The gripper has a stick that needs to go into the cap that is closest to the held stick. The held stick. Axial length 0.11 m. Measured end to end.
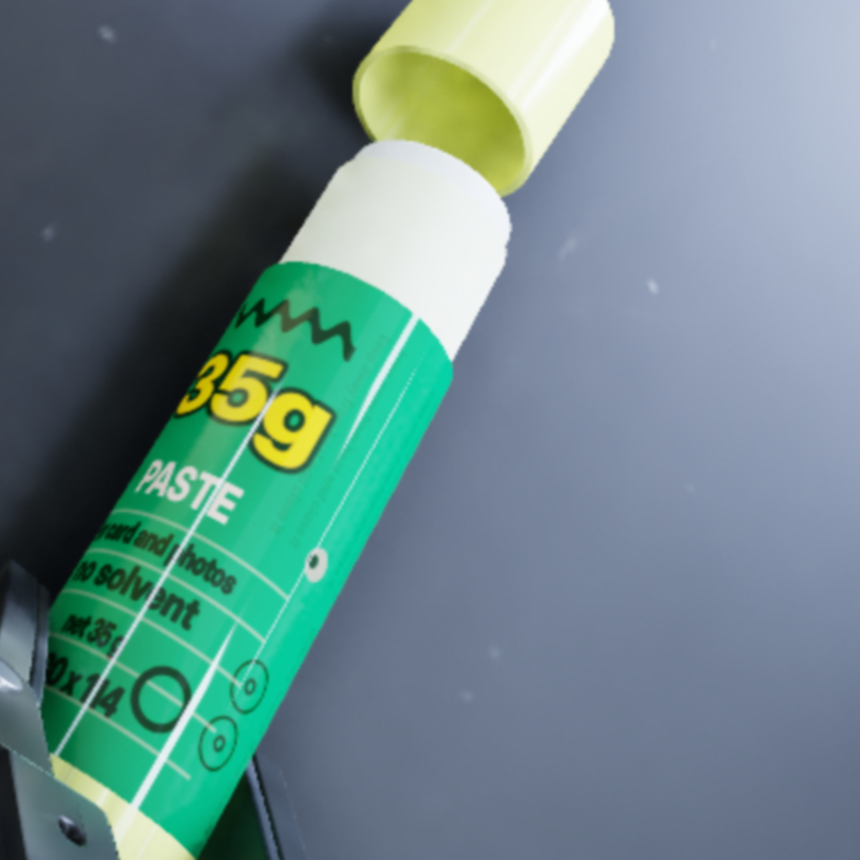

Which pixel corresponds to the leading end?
(431, 197)
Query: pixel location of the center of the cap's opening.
(439, 125)
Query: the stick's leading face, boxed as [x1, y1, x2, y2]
[354, 137, 512, 253]
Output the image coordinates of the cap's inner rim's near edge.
(474, 75)
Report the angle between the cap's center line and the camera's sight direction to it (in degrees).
52 degrees
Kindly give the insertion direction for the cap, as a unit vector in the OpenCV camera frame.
[0.56, -0.67, 0.48]
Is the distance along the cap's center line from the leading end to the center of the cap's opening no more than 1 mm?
no
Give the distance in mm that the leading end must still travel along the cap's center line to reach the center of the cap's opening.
12.8 mm
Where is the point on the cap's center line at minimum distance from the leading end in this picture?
(398, 181)
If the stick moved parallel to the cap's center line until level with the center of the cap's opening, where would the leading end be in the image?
(472, 139)
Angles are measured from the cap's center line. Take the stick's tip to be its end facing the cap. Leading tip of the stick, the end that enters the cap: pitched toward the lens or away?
Toward the lens
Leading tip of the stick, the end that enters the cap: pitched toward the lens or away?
Toward the lens
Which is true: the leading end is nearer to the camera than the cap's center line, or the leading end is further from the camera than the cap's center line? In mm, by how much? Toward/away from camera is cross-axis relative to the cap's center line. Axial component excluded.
nearer, 1.7 mm
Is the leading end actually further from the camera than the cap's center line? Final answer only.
no
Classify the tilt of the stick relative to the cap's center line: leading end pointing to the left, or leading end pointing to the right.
left
